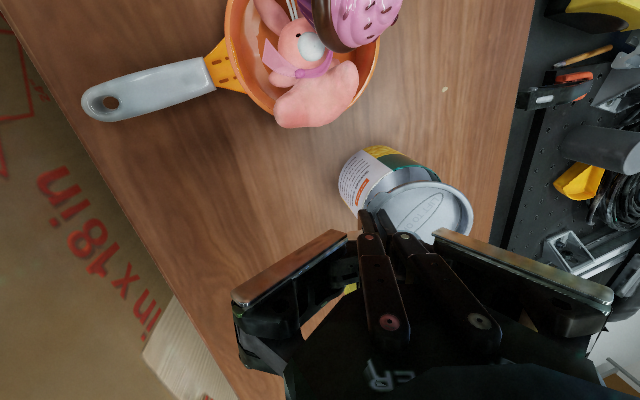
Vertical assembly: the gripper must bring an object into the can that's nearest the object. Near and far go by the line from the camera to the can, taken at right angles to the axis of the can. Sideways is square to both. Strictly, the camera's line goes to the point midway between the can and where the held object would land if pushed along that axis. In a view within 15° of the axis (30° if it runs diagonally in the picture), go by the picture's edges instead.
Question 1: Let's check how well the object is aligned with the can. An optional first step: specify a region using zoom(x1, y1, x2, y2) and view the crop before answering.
zoom(320, 130, 480, 290)
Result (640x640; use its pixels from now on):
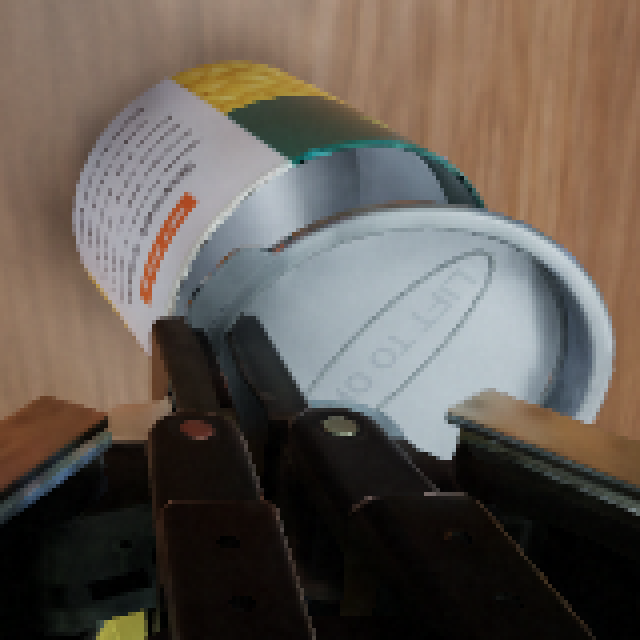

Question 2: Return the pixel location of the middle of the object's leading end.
(380, 357)

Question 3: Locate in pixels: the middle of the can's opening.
(336, 312)

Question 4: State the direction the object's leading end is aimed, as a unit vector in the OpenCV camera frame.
[0.08, -0.50, 0.86]

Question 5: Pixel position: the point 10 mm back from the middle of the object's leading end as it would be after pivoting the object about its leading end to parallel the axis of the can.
(414, 388)

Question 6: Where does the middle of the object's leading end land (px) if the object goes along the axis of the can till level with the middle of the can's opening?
(343, 324)

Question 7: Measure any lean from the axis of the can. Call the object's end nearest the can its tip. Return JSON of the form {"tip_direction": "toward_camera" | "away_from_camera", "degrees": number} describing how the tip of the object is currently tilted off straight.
{"tip_direction": "away_from_camera", "degrees": 11}

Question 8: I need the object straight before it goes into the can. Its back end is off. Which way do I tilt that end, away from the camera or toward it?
Away from the camera.

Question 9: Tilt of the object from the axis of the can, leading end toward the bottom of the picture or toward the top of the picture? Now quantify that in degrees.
up, 15°

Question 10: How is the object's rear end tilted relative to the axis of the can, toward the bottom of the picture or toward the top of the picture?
down

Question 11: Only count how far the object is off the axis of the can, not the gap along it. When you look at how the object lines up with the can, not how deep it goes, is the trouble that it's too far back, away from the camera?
Yes

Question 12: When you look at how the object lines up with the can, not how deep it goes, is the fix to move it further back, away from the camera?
No
